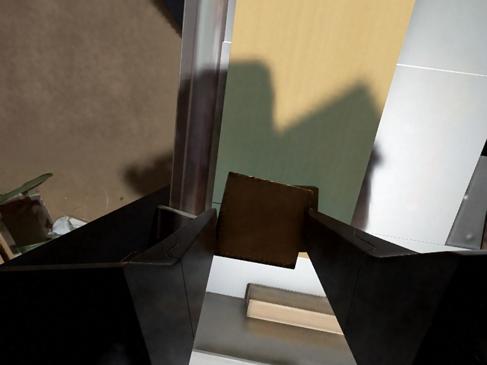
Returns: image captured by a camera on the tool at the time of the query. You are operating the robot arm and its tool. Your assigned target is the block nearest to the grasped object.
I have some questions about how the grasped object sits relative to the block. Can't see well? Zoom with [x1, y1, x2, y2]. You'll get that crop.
[180, 120, 380, 320]
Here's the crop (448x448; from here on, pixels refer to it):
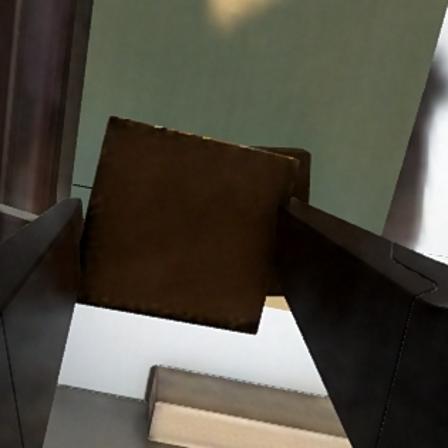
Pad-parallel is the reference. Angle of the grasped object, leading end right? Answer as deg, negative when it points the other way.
1.5
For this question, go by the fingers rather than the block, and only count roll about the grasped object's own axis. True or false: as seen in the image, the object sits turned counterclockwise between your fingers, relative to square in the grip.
False
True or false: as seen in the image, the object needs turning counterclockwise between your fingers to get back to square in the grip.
True
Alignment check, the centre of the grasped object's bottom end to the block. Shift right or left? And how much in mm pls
right, 13.7 mm
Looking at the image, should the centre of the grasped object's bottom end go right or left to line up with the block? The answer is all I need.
right
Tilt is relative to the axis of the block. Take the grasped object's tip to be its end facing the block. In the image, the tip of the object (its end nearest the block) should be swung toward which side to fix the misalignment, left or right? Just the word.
right
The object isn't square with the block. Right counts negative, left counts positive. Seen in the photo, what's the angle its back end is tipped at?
-3.5°
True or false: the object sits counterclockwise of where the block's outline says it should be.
False.
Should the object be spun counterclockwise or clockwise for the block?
Counterclockwise
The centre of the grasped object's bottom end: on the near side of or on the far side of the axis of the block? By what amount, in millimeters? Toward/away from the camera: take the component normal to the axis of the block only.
near side, 8.2 mm
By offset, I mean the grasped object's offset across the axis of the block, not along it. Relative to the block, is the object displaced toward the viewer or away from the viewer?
Toward the viewer
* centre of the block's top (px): (226, 224)
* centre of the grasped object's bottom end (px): (173, 214)
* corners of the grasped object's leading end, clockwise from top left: (107, 113), (285, 154), (235, 309), (71, 274)
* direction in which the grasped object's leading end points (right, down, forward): [0.00, -0.22, 0.98]
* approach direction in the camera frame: [0.07, -0.20, 0.98]
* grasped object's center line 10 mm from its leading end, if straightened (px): (173, 229)
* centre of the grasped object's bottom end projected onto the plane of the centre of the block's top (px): (173, 204)
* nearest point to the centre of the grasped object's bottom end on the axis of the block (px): (229, 235)
